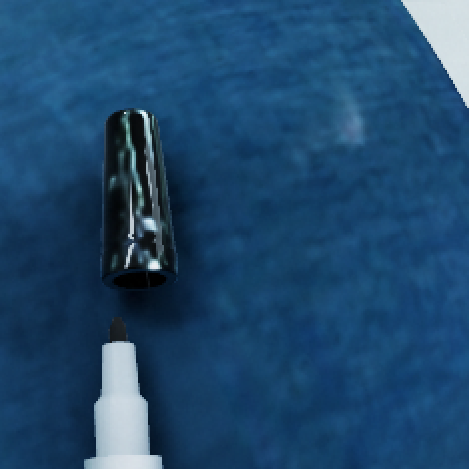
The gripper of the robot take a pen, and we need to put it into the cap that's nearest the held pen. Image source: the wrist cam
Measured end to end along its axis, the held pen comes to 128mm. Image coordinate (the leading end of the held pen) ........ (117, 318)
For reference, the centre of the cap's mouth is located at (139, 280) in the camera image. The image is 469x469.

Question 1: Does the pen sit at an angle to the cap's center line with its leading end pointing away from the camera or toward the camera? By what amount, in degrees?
away, 1°
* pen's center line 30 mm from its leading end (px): (122, 451)
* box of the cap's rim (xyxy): [112, 272, 166, 288]

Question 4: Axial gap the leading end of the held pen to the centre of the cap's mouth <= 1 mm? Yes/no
no
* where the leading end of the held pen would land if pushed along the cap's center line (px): (115, 284)
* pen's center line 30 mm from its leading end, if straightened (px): (123, 451)
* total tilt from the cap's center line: 1°
